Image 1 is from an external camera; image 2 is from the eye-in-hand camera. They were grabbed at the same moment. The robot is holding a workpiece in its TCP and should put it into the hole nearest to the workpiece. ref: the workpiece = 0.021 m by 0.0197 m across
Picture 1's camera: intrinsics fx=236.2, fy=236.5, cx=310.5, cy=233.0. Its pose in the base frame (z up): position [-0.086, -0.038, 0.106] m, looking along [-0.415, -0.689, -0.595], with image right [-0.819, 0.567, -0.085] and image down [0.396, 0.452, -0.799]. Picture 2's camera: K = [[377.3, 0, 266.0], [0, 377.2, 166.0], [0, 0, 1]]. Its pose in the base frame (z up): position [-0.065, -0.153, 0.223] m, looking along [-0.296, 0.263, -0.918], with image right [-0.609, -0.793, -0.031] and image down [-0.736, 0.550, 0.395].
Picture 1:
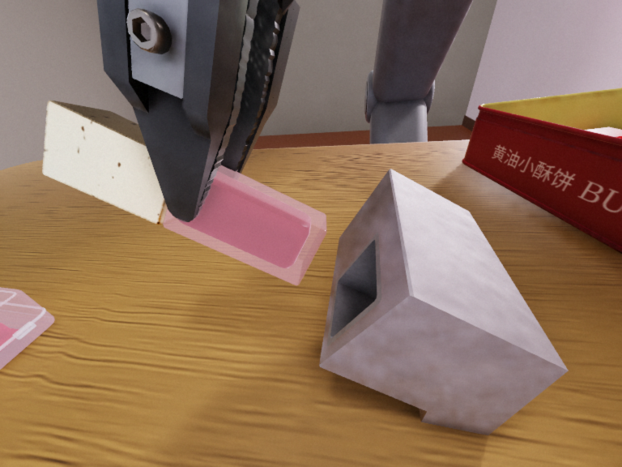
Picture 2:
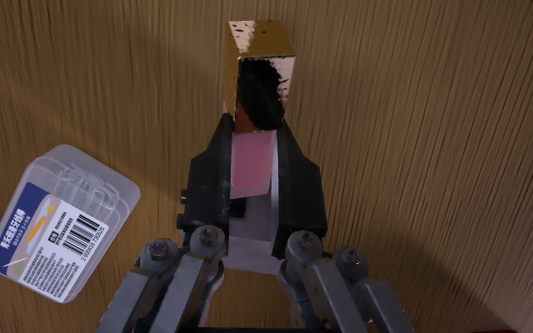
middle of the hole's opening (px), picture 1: [352, 287]
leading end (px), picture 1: [313, 248]
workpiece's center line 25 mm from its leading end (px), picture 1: [245, 217]
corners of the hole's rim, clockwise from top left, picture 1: [375, 238], [377, 298], [329, 339], [337, 281]
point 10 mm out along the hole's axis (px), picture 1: [325, 274]
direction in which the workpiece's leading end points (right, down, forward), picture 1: [0.90, 0.42, 0.10]
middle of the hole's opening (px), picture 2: [224, 194]
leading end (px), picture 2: [243, 180]
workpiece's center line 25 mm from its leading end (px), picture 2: [247, 147]
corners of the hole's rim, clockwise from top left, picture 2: [206, 172], [250, 178], [243, 218], [197, 212]
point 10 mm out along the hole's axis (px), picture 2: [225, 184]
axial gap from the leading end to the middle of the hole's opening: 15.7 mm
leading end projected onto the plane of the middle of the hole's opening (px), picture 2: [242, 196]
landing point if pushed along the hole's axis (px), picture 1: [353, 267]
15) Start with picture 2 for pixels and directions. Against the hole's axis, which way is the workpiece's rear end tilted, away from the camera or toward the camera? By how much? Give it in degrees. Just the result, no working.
1° away
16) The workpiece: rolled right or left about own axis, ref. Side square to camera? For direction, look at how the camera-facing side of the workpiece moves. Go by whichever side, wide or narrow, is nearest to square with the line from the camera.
right
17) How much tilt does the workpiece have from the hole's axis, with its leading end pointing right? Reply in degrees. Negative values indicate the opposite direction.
0
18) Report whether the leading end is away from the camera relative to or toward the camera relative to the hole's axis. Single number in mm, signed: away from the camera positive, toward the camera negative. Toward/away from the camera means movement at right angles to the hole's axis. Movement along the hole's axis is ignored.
-0.5
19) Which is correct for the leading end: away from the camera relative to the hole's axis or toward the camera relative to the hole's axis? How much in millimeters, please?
0.5 mm toward
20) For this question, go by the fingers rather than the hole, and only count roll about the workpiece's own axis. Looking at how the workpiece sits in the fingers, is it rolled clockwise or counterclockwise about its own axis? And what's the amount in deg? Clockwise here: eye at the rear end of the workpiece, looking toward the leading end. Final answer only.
13° counterclockwise
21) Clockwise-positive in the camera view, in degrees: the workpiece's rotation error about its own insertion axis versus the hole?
-20°
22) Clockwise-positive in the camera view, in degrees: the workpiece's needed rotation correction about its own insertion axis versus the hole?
20°
